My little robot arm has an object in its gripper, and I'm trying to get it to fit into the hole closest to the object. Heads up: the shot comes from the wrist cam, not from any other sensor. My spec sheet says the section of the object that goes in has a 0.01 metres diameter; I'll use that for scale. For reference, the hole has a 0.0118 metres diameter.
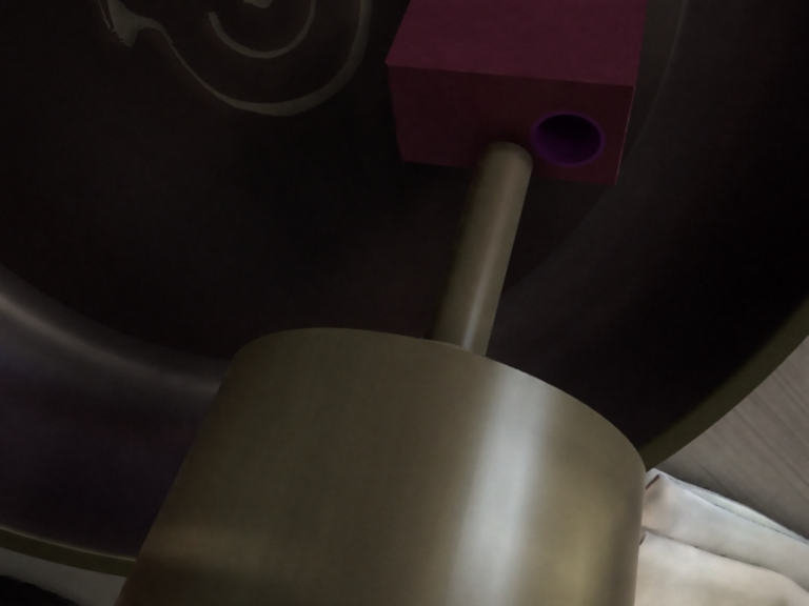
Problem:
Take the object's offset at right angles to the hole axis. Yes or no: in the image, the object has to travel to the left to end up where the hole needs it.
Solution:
No
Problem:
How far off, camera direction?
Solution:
5.3 mm too far from the camera.
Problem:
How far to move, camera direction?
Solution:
5.3 mm toward the camera.
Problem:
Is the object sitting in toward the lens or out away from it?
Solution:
out
